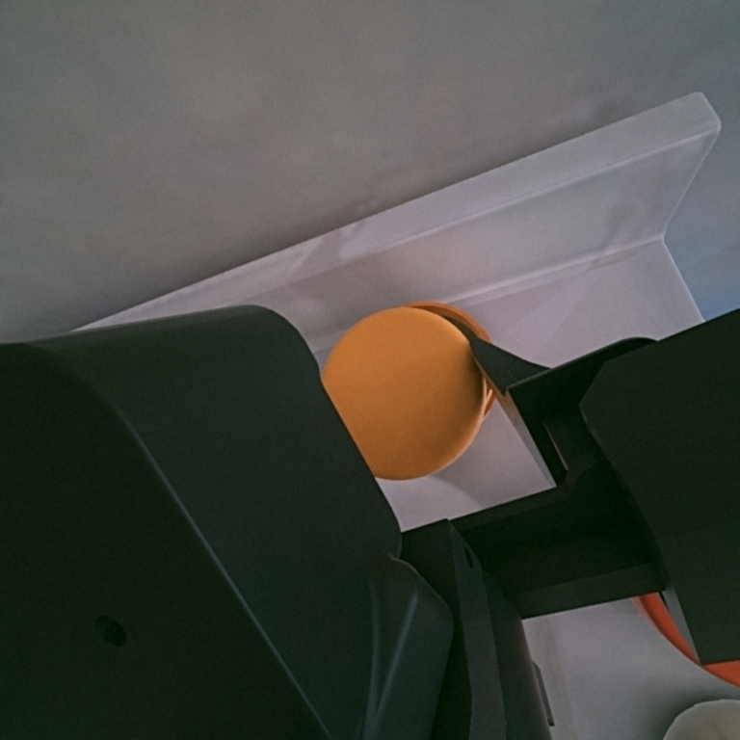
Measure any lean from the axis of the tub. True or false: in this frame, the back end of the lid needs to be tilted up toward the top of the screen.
True
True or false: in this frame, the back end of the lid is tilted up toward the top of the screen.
False
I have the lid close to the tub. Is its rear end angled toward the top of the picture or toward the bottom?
Bottom
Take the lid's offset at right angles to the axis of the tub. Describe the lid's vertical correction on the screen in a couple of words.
Move it up
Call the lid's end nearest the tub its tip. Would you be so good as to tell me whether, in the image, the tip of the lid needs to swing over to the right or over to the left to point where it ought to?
It needs to swing 6° over to the left.
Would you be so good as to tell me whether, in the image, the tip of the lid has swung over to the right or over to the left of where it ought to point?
It has swung 6° over to the right.
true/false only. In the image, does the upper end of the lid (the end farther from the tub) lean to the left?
true
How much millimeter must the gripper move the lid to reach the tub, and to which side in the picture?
6.6 mm to the right
